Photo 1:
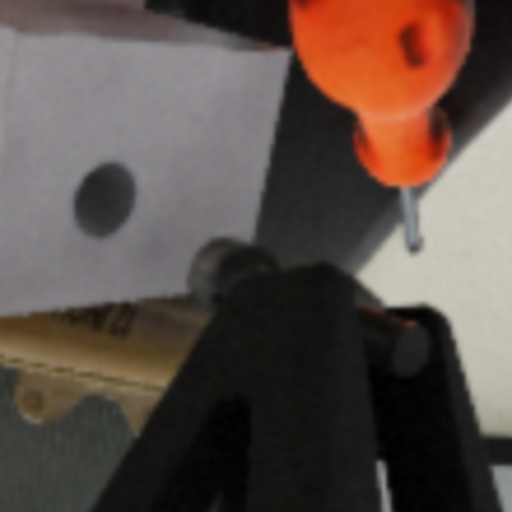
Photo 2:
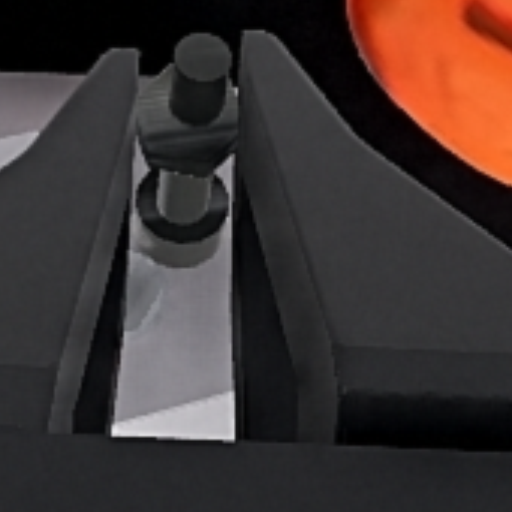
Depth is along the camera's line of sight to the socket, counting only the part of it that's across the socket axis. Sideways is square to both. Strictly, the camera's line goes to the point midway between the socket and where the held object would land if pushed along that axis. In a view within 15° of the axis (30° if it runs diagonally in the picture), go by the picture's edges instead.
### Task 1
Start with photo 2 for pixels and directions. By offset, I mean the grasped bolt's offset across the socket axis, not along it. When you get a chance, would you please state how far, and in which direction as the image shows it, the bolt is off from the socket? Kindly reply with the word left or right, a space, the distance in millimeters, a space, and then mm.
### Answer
right 2.6 mm
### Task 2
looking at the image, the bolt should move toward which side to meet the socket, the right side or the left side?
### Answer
the left side
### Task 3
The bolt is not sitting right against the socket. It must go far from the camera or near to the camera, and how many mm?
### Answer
Far from the camera, by 1.4 mm.
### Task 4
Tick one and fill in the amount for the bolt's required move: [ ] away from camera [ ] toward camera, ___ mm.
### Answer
Away from camera, 1.4 mm
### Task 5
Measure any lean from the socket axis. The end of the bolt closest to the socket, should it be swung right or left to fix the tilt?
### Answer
It should be swung left.
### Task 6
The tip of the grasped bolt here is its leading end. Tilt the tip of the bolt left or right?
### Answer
Left
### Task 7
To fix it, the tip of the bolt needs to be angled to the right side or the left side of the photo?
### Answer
It needs to be angled to the left side.
